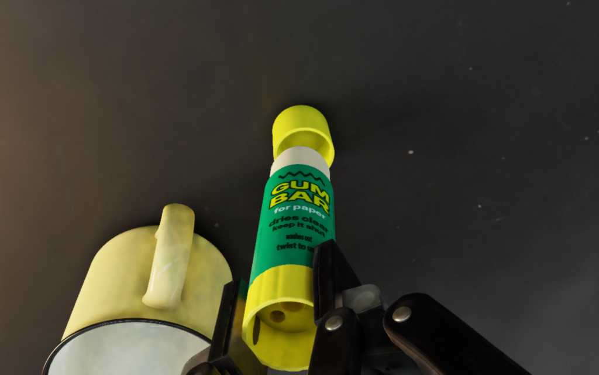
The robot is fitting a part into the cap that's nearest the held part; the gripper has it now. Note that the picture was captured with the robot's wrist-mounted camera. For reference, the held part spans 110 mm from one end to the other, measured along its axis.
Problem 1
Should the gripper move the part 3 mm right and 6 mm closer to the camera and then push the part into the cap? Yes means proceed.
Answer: No. That move goes the wrong way. Tilt the part's rear end 5.1° right and 3.9° farther from the camera, pivoting on its leading end. Shift the part 3 mm right and 6 mm farther from the camera. Then slide it straight in.
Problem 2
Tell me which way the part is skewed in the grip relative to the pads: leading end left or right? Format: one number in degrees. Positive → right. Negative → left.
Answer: 0.4
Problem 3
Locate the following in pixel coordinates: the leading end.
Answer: x=300, y=169
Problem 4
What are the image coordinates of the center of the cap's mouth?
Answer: x=304, y=155
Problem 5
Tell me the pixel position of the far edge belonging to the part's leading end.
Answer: x=303, y=193
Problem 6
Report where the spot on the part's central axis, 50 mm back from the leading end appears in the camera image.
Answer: x=296, y=228
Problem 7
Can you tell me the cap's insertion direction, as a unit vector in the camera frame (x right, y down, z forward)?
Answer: [-0.07, -0.53, 0.85]
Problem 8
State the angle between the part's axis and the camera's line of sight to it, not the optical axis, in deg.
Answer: 27.2°
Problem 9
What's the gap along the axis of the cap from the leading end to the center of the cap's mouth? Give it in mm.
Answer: 24 mm
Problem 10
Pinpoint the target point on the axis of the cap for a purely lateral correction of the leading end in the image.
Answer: x=307, y=180
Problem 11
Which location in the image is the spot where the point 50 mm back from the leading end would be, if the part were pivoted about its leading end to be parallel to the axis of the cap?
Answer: x=309, y=234
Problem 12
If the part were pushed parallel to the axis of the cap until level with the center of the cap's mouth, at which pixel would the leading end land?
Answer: x=297, y=145
